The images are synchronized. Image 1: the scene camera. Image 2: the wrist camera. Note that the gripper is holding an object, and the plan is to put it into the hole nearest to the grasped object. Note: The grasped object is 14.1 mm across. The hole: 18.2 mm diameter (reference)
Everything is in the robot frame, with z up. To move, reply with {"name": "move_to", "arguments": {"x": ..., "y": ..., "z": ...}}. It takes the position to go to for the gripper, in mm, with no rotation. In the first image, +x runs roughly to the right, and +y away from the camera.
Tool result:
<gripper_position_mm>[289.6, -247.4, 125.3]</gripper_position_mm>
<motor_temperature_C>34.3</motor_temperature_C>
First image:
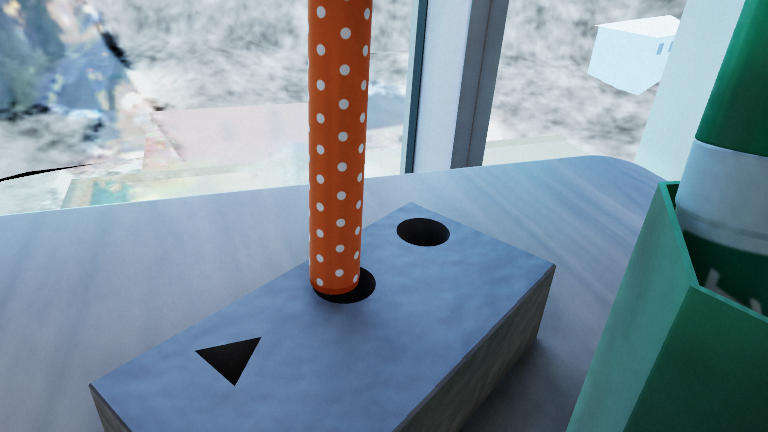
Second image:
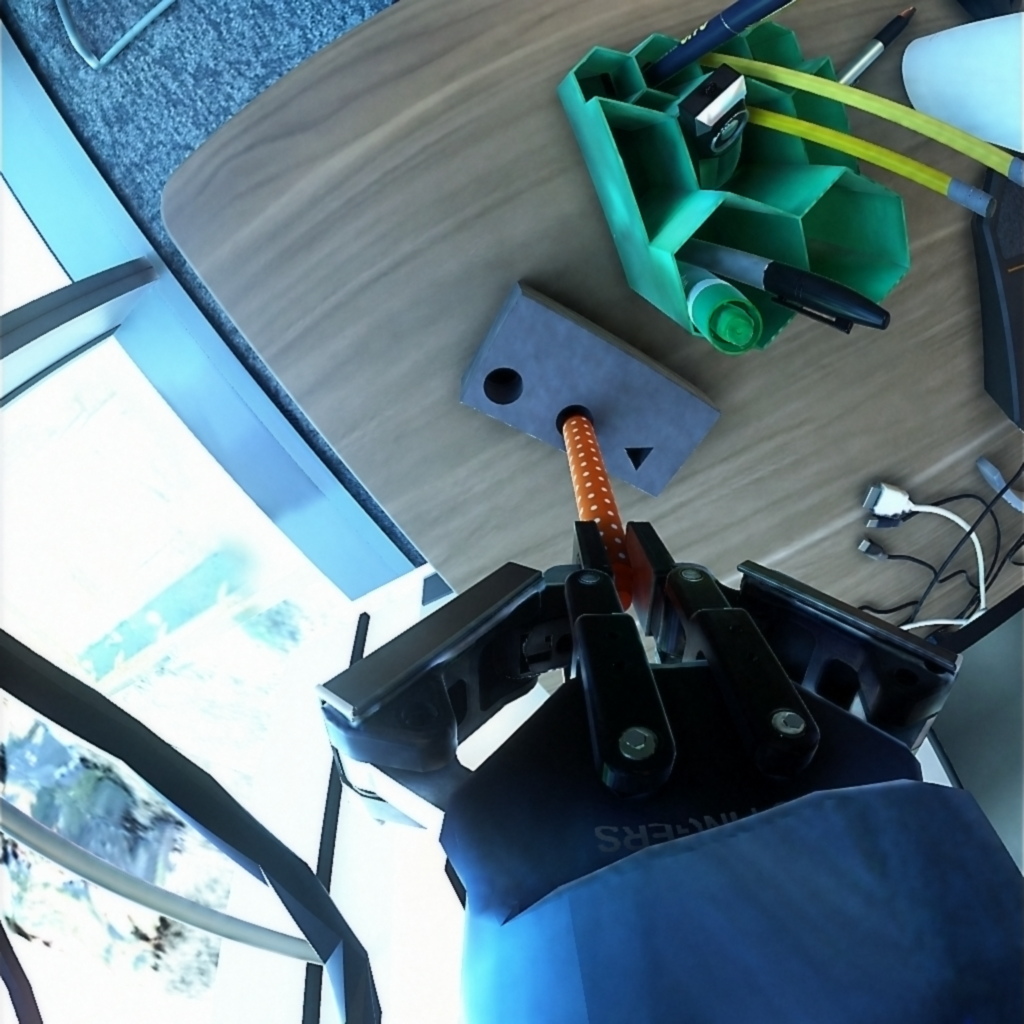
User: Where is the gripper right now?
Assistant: [289.6, -247.4, 125.3]

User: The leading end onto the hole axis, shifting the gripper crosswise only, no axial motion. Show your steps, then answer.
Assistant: Now at [289.6, -247.4, 125.3]
Move by [2.8, 0.6, 0.0]
x: 289.6 + 2.8 = 292.4
y: -247.4 + 0.6 = -246.8
z: 125.3 + 0.0 = 125.3
Final answer: {"name": "move_to", "arguments": {"x": 292.4, "y": -246.8, "z": 125.3}}
